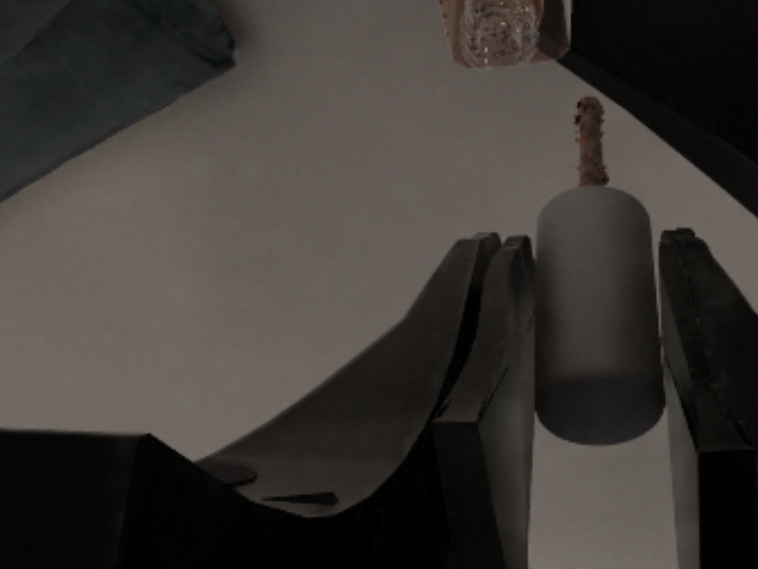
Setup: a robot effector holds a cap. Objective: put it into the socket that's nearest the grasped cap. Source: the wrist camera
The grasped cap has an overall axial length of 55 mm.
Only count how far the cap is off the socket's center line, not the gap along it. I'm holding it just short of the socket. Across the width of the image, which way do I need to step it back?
To the left.
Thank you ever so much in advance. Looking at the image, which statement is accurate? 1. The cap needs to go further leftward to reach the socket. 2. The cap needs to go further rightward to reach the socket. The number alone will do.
1
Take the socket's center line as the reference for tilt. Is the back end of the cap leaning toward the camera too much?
Yes
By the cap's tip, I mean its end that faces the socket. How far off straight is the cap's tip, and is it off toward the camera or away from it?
2°, away from the camera
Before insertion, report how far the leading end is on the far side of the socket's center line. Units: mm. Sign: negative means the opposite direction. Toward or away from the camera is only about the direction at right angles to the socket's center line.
3
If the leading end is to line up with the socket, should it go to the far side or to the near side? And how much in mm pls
3 mm to the near side
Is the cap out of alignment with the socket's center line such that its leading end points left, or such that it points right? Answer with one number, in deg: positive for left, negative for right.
1
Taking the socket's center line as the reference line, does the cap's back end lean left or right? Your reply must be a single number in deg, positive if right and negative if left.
1
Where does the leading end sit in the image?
(588, 104)
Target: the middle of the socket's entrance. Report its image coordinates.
(497, 49)
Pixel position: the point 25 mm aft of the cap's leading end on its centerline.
(592, 228)
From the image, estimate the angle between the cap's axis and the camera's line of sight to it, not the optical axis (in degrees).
40
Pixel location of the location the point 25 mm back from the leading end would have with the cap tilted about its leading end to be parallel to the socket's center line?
(589, 231)
